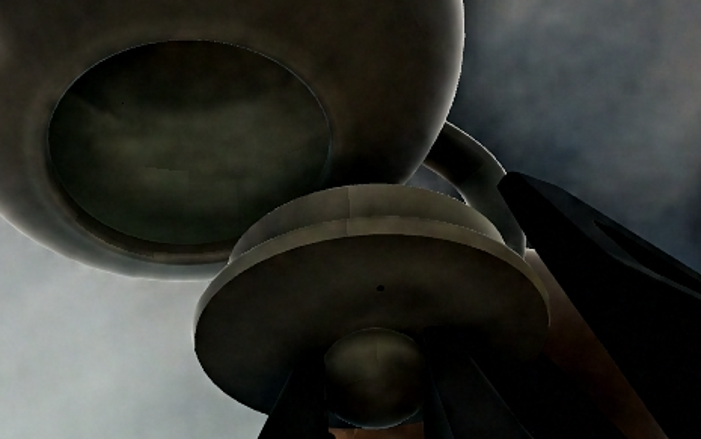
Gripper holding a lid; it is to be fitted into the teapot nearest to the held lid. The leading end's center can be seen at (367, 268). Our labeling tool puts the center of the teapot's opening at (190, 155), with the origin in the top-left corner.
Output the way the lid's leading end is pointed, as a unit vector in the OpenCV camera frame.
[-0.05, -0.70, 0.71]
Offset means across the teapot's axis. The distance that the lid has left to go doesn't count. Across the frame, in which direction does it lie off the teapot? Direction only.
right
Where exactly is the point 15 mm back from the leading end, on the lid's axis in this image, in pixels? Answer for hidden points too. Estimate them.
(374, 372)
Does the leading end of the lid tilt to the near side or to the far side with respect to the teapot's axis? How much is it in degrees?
7.6 degrees to the near side
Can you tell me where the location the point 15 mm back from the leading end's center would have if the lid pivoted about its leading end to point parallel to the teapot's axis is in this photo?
(376, 362)
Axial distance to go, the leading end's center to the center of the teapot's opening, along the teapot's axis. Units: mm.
19.7 mm
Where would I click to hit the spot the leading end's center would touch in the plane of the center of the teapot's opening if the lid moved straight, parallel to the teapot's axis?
(357, 163)
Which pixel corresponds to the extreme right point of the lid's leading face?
(506, 264)
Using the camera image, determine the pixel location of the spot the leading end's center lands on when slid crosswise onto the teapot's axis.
(186, 261)
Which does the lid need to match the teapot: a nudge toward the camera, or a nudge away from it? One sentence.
It needs a nudge toward the camera.
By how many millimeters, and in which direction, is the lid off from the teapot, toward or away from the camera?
2.6 mm away from the camera
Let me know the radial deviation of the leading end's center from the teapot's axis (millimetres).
23.2
